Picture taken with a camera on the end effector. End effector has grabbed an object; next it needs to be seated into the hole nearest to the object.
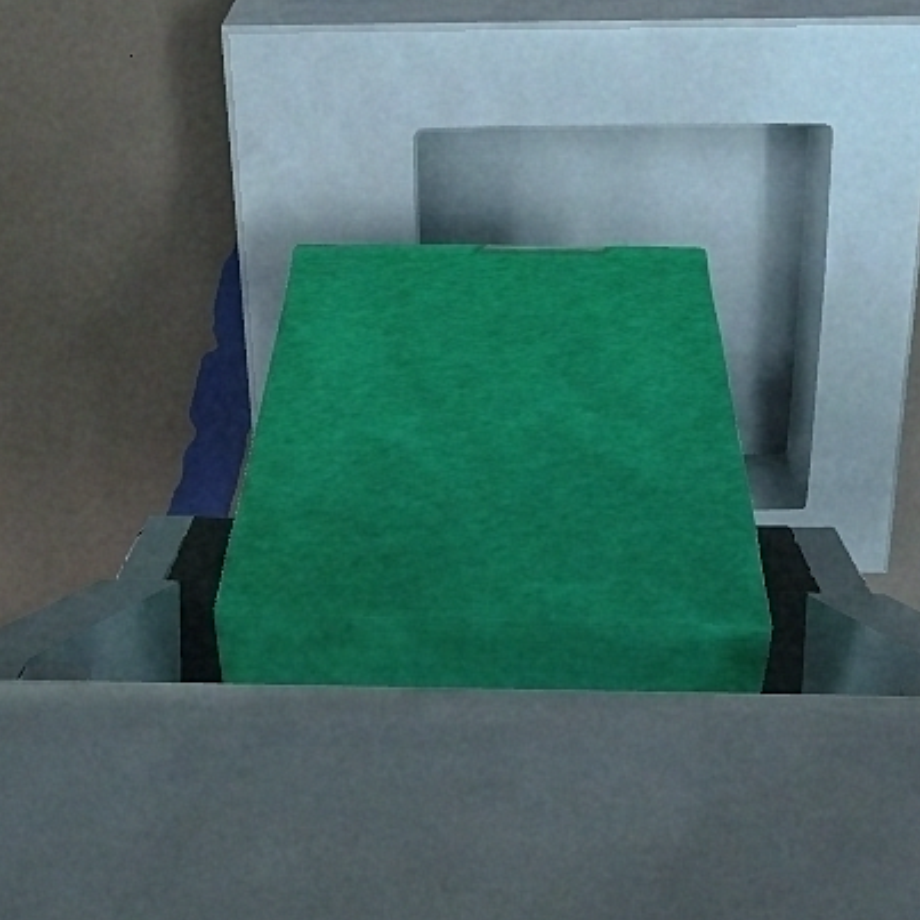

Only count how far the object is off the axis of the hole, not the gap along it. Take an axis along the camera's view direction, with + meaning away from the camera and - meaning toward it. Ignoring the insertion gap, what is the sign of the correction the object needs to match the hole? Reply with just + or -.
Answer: -

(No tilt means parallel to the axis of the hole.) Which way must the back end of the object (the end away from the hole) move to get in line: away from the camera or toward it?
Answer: Toward it

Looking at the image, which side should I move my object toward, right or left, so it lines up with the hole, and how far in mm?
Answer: Right, 16 mm

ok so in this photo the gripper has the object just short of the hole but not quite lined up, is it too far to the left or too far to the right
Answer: too far to the left
